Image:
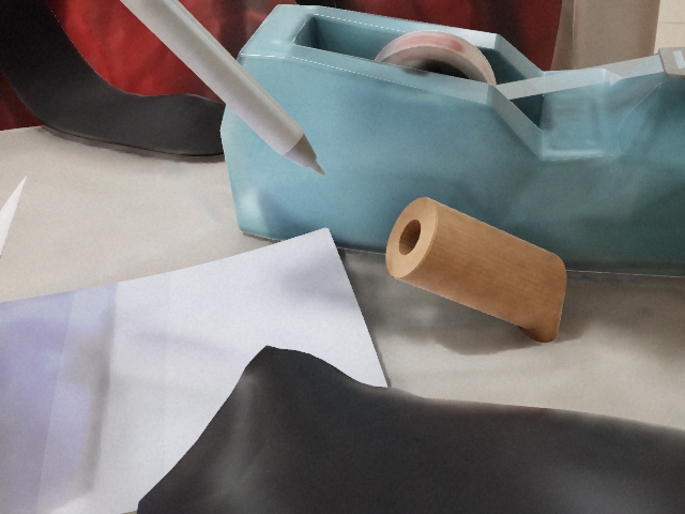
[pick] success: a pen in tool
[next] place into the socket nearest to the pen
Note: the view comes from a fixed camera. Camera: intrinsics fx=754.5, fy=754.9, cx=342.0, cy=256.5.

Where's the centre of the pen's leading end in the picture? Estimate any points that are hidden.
[324, 175]
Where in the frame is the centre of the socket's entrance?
[409, 237]
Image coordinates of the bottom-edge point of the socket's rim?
[402, 254]
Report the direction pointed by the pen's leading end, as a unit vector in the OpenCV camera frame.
[0.68, 0.64, 0.36]
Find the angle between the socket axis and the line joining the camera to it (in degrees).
62°
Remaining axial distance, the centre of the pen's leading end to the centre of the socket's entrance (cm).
3.08 cm
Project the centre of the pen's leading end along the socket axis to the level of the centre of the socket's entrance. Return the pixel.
[427, 219]
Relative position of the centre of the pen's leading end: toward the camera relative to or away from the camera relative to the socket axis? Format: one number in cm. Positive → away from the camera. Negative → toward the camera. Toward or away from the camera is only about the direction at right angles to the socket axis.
-0.50
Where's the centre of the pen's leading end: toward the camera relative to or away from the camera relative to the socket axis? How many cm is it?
toward, 0.50 cm
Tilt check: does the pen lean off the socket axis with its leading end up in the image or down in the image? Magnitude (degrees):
down, 21°
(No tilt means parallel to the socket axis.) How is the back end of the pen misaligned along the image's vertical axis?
Tilted up
